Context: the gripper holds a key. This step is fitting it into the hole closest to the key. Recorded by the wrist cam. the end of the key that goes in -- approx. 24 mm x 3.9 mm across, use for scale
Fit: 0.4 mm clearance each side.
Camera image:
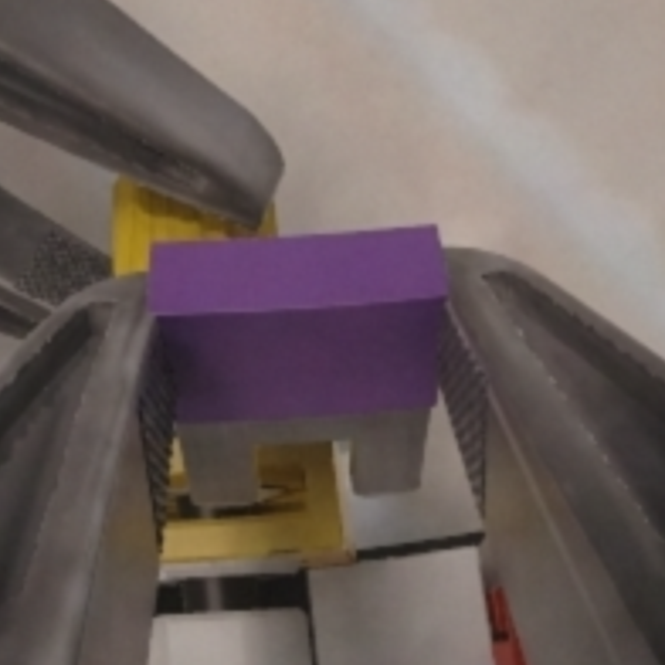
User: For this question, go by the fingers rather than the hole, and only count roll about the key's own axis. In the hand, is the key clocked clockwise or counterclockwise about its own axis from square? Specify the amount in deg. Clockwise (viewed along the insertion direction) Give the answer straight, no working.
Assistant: 0 degrees
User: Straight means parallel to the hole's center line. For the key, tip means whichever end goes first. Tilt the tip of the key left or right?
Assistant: Right
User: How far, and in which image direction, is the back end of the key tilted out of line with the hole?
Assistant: 4° to the right
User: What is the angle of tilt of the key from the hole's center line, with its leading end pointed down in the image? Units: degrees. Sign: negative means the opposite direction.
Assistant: 18
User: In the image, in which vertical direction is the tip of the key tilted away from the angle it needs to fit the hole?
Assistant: Down
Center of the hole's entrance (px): (193, 499)
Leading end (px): (305, 496)
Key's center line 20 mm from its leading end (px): (302, 408)
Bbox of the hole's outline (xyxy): [85, 463, 307, 530]
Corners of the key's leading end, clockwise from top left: (200, 490), (407, 477), (410, 497), (200, 511)
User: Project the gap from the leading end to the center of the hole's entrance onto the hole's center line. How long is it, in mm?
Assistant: Unclear when looking along the axis: probably 0 to 13 mm. A side view would settle it.
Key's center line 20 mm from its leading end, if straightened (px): (286, 469)
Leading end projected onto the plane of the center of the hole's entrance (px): (307, 498)
